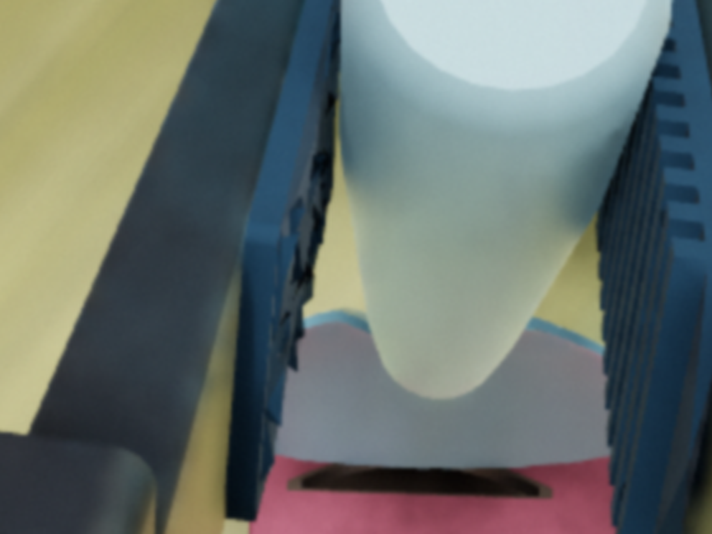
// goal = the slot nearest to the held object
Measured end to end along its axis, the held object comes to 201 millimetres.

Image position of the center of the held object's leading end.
(408, 463)

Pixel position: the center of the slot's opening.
(420, 473)

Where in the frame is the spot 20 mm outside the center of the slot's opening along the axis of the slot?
(422, 459)

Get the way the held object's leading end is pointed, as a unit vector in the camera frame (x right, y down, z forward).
[-0.01, 0.45, 0.90]

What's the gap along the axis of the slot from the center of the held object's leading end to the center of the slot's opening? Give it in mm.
Unclear when looking along the axis: probably 0 to 20 mm. A look from the side would help.

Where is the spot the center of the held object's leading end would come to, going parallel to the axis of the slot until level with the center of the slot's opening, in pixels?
(407, 470)

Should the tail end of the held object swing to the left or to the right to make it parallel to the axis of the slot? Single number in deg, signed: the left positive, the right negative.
1.1

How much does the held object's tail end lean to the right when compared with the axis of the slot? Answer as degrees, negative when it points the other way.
1.1

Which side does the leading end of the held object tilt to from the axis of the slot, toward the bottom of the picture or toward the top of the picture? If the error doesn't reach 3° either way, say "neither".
Down

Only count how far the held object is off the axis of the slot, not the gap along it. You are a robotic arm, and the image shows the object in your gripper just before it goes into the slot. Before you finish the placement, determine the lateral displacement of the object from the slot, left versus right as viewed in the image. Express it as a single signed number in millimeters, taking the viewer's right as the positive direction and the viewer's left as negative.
-2 mm

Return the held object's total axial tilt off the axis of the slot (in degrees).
4.7°
